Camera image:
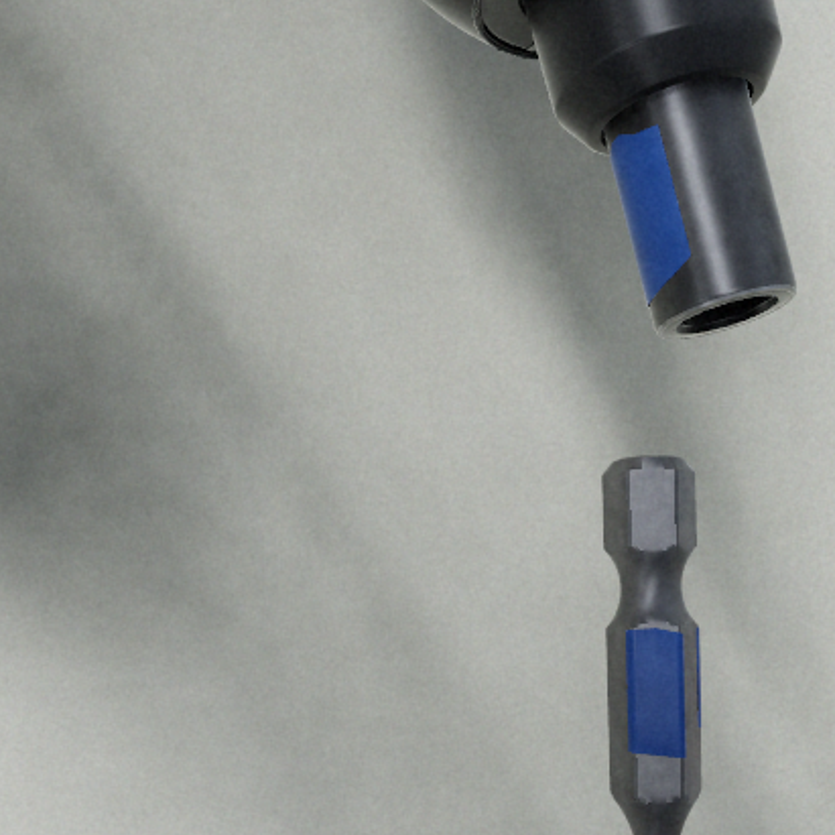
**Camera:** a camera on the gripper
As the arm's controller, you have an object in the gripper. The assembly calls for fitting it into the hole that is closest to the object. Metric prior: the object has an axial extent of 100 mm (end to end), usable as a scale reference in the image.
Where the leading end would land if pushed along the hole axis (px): (623, 362)
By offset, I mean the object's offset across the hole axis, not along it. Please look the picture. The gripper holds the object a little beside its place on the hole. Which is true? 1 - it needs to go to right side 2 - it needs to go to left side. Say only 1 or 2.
1
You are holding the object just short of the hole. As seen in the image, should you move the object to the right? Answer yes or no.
Yes
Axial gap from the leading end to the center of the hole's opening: 7.5 mm
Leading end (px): (648, 459)
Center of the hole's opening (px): (726, 315)
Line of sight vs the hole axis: 79°
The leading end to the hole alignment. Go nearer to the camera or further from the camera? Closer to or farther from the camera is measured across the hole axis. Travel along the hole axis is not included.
Nearer
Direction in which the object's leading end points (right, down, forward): [-0.03, -1.00, -0.08]
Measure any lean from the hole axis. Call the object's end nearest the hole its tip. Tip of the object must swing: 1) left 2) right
1
